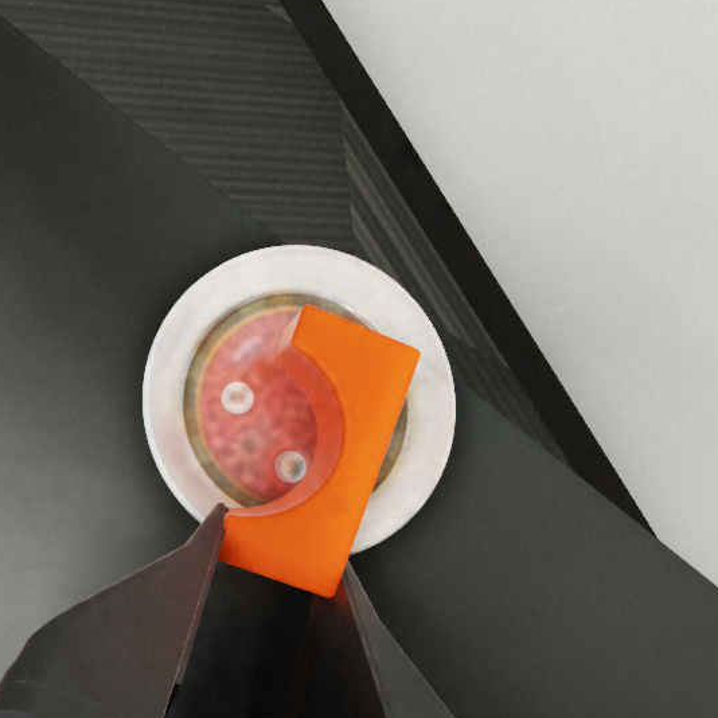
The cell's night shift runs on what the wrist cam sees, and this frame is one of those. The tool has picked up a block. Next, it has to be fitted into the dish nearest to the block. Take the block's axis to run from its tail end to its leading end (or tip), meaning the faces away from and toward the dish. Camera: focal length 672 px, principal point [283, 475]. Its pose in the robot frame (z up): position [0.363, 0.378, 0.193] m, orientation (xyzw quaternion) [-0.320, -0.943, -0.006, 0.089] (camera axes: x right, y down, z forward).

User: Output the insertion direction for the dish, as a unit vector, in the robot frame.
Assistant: [0.00, 0.00, -1.00]

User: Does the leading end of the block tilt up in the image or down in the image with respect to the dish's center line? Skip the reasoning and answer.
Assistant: Up

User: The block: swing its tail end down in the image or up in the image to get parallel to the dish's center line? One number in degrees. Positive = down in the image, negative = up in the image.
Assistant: -4

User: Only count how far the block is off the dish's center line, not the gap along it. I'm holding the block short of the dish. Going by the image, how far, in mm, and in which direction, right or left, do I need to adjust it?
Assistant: 3.1 mm, right

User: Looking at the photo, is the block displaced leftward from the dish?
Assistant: Yes

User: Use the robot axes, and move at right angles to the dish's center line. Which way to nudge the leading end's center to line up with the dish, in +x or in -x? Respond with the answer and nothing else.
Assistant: -x

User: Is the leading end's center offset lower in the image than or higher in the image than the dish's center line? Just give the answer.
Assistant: Lower

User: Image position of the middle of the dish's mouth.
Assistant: [306, 402]

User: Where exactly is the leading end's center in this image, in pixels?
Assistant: [296, 453]

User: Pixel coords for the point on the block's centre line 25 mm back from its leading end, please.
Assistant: [316, 452]

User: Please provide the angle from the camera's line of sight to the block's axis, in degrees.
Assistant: 10°

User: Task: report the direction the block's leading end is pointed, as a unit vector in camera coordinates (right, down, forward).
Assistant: [-0.16, -0.02, 0.99]

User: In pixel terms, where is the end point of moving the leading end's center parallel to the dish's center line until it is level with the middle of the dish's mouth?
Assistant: [294, 454]

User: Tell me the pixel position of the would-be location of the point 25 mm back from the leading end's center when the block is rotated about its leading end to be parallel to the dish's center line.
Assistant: [317, 445]

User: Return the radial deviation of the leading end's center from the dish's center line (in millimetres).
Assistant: 14.5 mm
